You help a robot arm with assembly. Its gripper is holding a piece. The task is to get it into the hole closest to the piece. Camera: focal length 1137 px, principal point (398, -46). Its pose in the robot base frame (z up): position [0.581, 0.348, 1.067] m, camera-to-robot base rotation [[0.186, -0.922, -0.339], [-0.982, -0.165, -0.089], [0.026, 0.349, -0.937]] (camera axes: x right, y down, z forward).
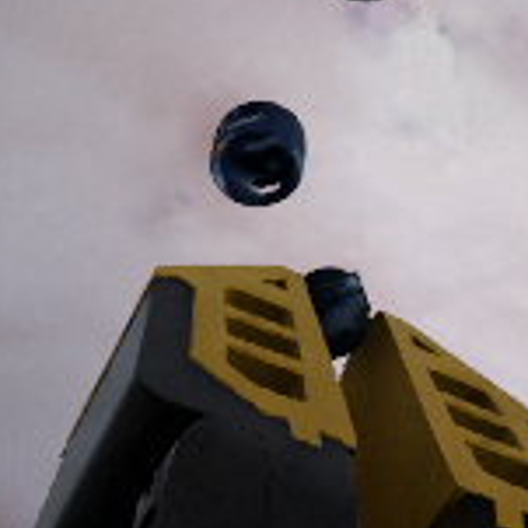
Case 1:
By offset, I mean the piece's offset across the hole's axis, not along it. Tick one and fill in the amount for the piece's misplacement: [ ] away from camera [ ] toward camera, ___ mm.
Away from camera, 17.9 mm
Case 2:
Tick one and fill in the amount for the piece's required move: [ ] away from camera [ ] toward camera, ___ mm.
Toward camera, 17.9 mm
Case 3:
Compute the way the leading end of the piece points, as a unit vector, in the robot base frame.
[-0.19, 0.05, -0.98]
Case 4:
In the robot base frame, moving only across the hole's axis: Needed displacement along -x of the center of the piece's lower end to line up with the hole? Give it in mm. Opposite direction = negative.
-16.9
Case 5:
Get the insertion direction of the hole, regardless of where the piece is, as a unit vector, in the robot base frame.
[0.00, 0.00, -1.00]
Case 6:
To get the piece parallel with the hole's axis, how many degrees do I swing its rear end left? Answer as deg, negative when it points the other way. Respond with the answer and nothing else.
4
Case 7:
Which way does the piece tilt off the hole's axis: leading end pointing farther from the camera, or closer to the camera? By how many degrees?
Farther, 11°
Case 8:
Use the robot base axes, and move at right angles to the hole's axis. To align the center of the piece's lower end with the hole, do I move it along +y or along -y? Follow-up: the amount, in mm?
+y, 15.6 mm
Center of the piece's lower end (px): (327, 302)
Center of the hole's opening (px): (256, 168)
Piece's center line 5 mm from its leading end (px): (329, 316)
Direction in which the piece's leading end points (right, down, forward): [-0.12, -0.17, 0.98]
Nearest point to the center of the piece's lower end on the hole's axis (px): (250, 204)
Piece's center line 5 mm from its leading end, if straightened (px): (326, 321)
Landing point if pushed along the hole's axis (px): (329, 262)
